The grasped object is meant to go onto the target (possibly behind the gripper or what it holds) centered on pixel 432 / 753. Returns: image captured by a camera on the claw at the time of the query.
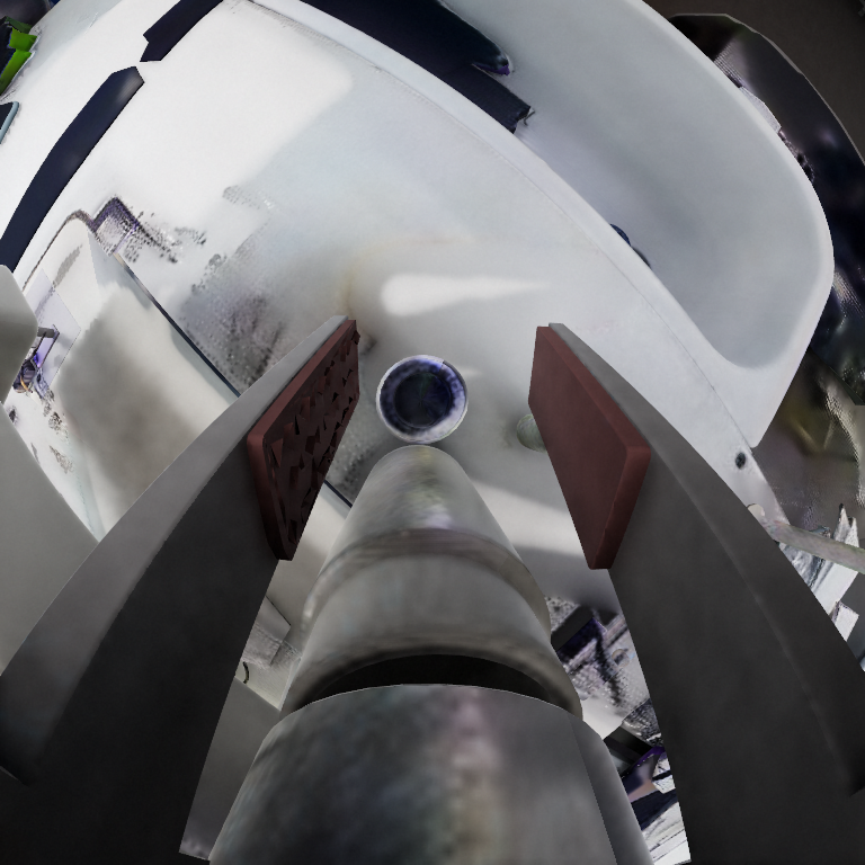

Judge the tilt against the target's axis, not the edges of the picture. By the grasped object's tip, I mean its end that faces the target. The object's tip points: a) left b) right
b
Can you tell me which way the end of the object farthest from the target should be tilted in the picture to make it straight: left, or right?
Right
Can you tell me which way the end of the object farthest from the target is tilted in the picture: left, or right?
Left
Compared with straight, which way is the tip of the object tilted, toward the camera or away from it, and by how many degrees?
Toward the camera, 2°
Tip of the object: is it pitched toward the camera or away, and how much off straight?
Toward, 2°
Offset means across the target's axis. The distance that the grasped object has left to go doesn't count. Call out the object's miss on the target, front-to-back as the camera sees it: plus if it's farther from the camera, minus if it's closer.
+10.0 mm
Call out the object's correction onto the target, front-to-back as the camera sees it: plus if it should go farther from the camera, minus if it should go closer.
-10.0 mm
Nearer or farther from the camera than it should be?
farther
